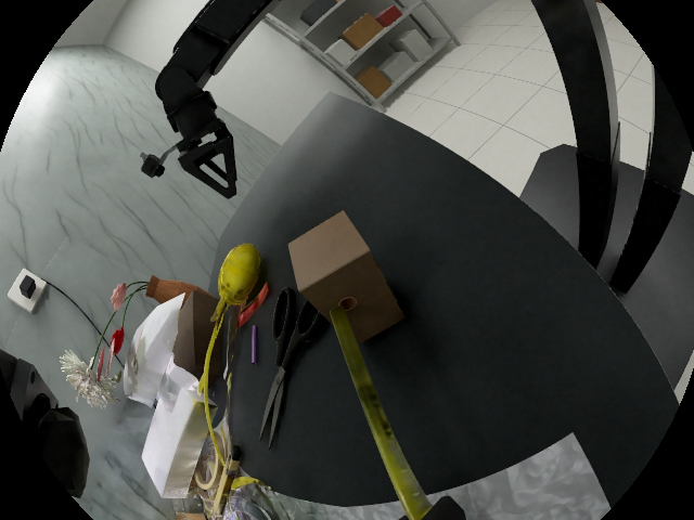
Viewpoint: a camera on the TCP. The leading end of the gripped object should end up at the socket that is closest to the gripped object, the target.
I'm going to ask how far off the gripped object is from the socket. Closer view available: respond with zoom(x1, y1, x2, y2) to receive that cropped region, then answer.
zoom(280, 280, 390, 390)
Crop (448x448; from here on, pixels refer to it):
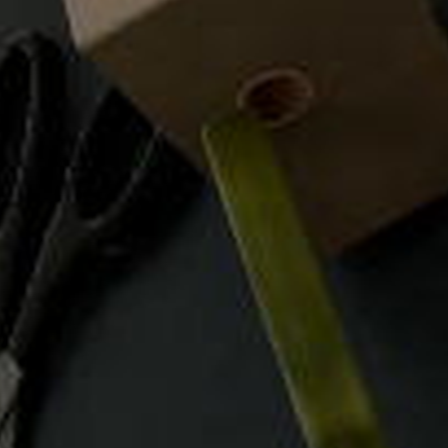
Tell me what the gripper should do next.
Tilt the gripped object's back end 6 degrees to the near side, pivoting on its leading end. Shift the gripped object 6.2 mm right and 1.8 mm to the far side. Then slide it straight in.
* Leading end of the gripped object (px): (228, 119)
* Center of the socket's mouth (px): (275, 99)
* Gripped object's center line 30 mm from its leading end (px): (310, 337)
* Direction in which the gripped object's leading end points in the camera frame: [-0.31, -0.66, 0.68]
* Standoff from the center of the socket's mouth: 1.7 mm
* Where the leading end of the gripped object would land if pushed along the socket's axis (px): (224, 109)
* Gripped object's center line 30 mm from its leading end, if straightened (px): (309, 326)
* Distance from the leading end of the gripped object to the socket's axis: 6.5 mm
